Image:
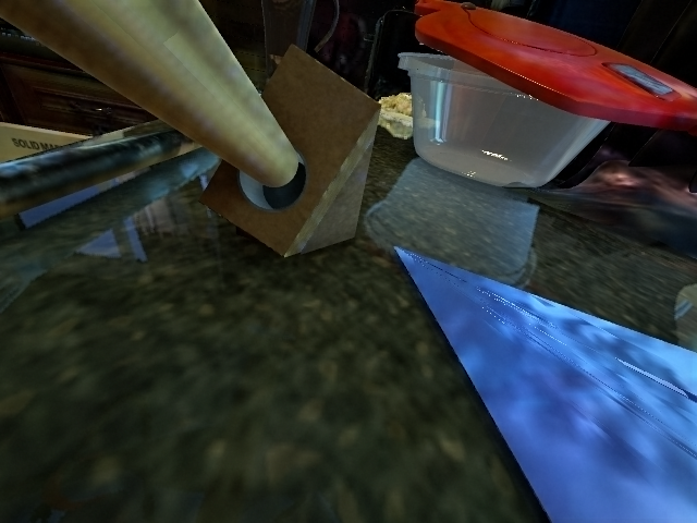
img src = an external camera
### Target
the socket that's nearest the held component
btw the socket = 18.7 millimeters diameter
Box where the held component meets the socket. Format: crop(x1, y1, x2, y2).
crop(140, 20, 360, 240)
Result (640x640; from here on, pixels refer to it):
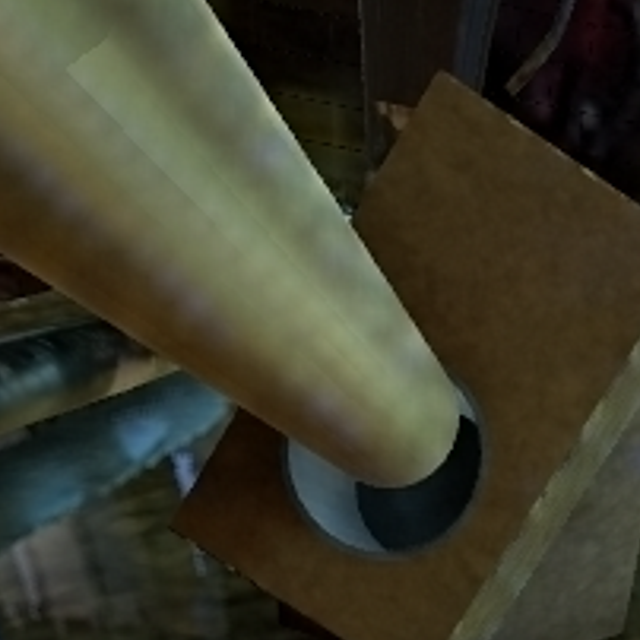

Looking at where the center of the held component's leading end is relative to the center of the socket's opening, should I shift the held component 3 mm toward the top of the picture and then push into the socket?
No. That move goes the wrong way. Move the held component 3 mm toward the bottom of the picture. Then slide it straight in.

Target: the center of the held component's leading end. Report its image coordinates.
(392, 419)

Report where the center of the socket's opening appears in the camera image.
(384, 453)

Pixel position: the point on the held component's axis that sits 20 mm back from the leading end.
(311, 343)

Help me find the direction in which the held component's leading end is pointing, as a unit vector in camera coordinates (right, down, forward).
[0.02, -0.08, 1.00]

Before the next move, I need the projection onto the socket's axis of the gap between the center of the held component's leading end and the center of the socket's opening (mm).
2

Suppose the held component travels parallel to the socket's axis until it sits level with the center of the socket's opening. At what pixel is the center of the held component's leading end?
(397, 424)
